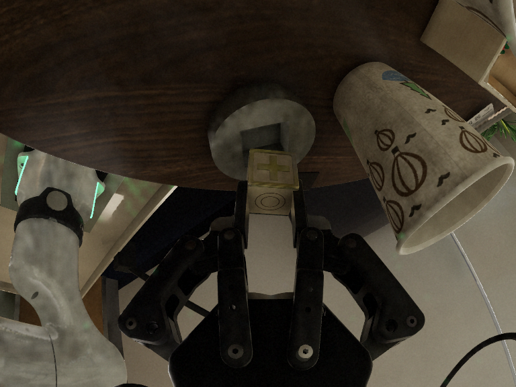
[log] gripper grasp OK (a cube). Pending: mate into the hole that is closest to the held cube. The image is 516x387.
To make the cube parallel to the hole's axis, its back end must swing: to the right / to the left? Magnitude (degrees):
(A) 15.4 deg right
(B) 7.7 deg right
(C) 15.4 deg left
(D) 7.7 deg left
A
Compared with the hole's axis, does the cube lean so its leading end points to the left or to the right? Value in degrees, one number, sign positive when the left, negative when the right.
-15.4
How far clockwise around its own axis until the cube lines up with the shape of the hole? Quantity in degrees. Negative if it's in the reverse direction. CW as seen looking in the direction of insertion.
-9.3
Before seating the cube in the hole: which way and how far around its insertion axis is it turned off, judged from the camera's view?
clockwise 9.3°
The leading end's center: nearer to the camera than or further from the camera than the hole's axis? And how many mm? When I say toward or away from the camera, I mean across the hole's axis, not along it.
further, 10 mm
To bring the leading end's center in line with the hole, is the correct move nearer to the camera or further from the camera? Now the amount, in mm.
nearer, 10 mm
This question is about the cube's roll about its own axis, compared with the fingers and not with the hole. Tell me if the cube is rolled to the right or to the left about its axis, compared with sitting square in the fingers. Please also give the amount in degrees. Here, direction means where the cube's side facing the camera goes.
right, 8.3 deg
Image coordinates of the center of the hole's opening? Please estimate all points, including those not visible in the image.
(265, 145)
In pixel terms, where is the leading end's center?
(269, 166)
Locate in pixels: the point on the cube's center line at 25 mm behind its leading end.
(270, 196)
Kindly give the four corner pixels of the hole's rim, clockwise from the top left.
(239, 131), (289, 120), (287, 157), (244, 167)
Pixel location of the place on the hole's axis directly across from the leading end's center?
(270, 155)
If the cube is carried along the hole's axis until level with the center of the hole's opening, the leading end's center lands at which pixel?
(265, 156)
